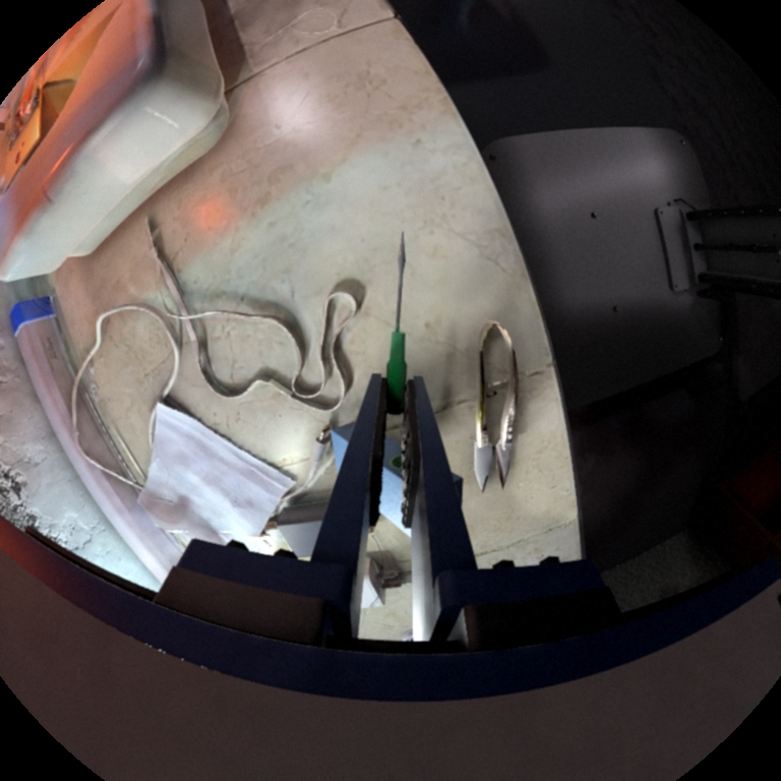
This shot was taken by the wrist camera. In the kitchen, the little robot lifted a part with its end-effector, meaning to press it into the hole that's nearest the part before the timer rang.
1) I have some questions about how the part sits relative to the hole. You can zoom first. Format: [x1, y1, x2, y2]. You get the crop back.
[280, 370, 460, 550]
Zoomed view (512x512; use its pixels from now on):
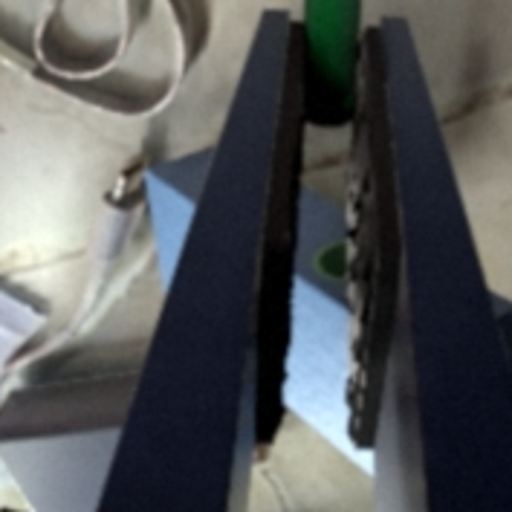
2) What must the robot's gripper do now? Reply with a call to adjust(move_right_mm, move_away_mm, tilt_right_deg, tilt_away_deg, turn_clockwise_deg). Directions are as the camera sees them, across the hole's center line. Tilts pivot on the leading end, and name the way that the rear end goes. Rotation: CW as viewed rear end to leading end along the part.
adjust(2.6, 5.6, -7, -1, 0)
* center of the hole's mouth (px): (354, 260)
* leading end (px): (327, 120)
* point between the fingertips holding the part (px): (328, 106)
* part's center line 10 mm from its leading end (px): (330, 50)
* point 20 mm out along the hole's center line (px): (347, 142)
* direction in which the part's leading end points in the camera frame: [-0.04, 0.95, 0.31]
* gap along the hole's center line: 2.6 cm
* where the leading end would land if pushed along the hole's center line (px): (338, 280)
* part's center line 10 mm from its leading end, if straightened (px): (321, 51)
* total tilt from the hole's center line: 7 degrees
